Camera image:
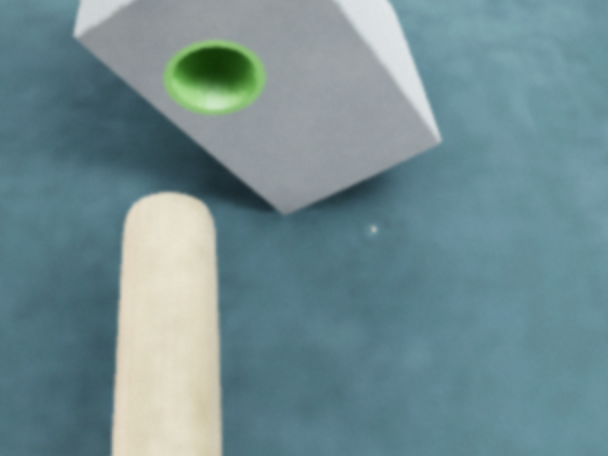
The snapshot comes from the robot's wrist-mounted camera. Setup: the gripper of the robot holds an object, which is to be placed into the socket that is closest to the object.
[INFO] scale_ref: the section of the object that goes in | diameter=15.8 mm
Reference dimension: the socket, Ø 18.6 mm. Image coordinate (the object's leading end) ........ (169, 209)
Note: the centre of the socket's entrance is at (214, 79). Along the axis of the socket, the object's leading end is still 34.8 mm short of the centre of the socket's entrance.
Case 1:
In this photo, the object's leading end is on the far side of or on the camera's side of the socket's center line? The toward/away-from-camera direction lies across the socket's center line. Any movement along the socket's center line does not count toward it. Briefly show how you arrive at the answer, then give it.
Leading end at (169, 209), socket at (214, 79)
Gap along the axis ≈ 34.8 mm
Pushed straight in, it lands at (173, 73)
Its miss has a component of 6.9 px towards the camera
Scale that way ≈ 3.42 px/mm
Offset = 6.9 / 3.42 = 2.0 mm
Answer: Camera's side
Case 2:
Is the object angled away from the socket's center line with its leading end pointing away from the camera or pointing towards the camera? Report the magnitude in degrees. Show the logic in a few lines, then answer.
If it were straight, the object would be seen about 55° from end-on
It's seen about 54° from end-on
Its tail end leans 55 - 54 = 1° towards the camera, so its leading end points away from the camera
Answer: 1 degree away
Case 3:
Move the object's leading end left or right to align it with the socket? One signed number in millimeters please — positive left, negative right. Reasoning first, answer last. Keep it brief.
Leading end at (169, 209), socket at (214, 79)
Gap along the axis ≈ 34.8 mm
Pushed straight in, it lands at (173, 73)
Its miss has a component of 41.7 px left
Scale that way ≈ 4.72 px/mm
Offset = 41.7 / 4.72 = 8.8 mm
Answer: -8.8
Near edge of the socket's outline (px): (215, 46)
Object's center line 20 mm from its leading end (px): (167, 311)
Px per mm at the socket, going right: 4.7
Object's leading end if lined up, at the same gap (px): (220, 215)
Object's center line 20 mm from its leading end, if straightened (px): (167, 312)
